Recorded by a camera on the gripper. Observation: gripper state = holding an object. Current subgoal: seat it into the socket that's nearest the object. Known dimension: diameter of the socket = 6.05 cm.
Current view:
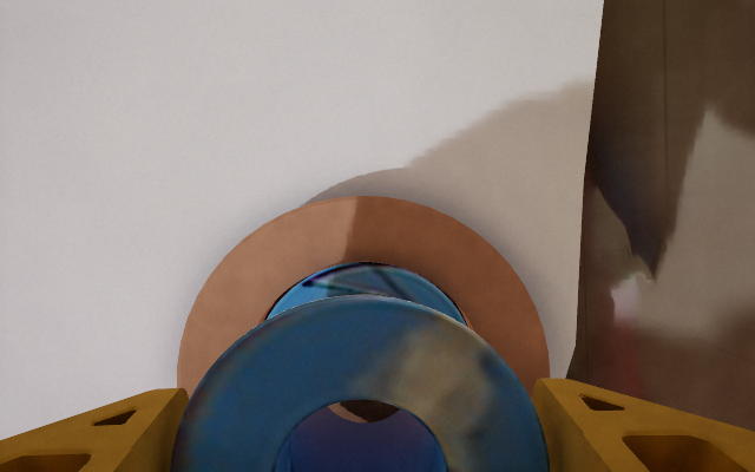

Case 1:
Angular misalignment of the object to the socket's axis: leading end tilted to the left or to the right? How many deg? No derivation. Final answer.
0°
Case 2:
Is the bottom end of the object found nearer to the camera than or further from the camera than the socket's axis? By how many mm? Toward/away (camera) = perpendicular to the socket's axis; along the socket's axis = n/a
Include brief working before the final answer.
Leading end at (365, 373), socket at (364, 383)
Gap along the axis ≈ 1.9 mm
Pushed straight in, it lands at (365, 370)
Its miss has a component of 12.9 px nearer to the camera
Scale that way ≈ 3.95 px/mm
Offset = 12.9 / 3.95 = 3.3 mm
Answer: Nearer, 3.3 mm
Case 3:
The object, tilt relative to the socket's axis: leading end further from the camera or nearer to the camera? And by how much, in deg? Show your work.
If it were straight, the object would be seen about 17° from end-on
It's seen about 16° from end-on
Its tail end leans 17 - 16 = 1° nearer to the camera, so its leading end points further from the camera
Answer: Further, 1°
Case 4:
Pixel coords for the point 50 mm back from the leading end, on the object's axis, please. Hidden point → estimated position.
(361, 463)
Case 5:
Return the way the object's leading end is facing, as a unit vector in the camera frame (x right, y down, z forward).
[-0.01, -0.03, 1.00]
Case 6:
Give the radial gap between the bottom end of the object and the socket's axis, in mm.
3.3 mm
